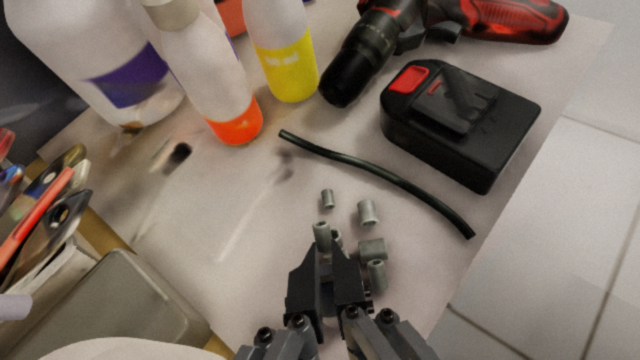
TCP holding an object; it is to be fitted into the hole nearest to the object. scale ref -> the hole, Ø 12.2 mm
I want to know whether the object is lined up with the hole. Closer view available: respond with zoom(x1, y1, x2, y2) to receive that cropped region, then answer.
zoom(290, 200, 390, 300)
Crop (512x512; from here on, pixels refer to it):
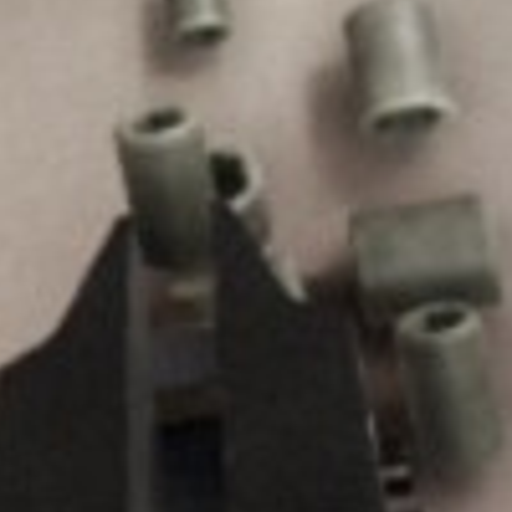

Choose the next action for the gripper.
Swing the object's tail end 2.3 degrees away from the camera, pivoting on its leading end. Shift the object 3 mm left and 9 mm toward the camera. Then guide it straight in.
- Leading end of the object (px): [182, 250]
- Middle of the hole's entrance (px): [181, 355]
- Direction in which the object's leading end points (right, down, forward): [0.18, 0.93, 0.31]
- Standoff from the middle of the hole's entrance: 8 mm
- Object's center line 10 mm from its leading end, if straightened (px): [164, 171]
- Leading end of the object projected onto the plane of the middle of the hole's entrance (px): [195, 312]
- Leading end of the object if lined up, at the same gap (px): [167, 291]
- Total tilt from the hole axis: 2.3 degrees
